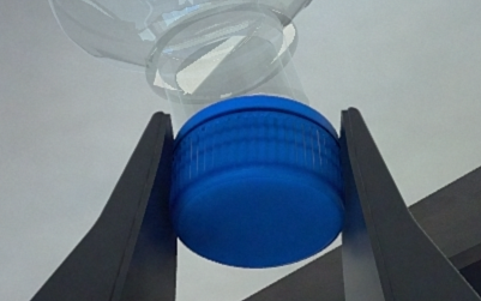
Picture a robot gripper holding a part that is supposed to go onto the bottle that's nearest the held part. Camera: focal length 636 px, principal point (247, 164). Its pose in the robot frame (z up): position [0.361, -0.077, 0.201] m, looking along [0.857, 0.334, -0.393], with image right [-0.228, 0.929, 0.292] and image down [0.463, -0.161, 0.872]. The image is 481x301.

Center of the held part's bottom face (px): (256, 154)
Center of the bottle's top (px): (246, 126)
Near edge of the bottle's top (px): (235, 94)
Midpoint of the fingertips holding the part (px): (261, 135)
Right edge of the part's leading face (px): (340, 141)
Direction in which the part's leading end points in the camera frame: [-0.02, -0.77, 0.64]
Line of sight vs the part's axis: 49.7°
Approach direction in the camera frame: [-0.29, -0.87, 0.39]
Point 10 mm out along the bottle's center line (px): (261, 170)
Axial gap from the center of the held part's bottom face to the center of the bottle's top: 7.3 mm
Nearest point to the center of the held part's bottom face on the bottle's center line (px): (257, 158)
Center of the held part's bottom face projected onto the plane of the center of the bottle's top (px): (245, 122)

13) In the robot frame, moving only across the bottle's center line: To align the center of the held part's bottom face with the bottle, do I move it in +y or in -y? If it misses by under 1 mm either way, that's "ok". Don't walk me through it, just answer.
ok

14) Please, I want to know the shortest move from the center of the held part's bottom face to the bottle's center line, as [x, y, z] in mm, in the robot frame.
[1.7, 0.6, 0.0]

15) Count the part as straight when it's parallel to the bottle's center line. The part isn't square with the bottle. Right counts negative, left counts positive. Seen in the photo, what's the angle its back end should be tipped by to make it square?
-12.8°

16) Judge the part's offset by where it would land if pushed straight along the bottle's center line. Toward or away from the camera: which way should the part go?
Away from the camera

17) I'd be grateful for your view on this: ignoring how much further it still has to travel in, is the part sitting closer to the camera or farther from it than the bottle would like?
closer

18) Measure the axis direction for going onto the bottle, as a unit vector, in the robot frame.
[0.00, 0.00, -1.00]

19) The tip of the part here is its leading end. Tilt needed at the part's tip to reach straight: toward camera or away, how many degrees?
Toward, 17.9°

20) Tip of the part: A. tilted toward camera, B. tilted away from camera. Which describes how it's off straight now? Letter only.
B

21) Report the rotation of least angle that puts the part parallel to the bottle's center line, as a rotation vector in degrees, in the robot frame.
[-19, 11, 0]

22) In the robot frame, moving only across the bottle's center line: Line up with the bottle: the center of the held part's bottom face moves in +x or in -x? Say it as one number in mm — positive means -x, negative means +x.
-1.7
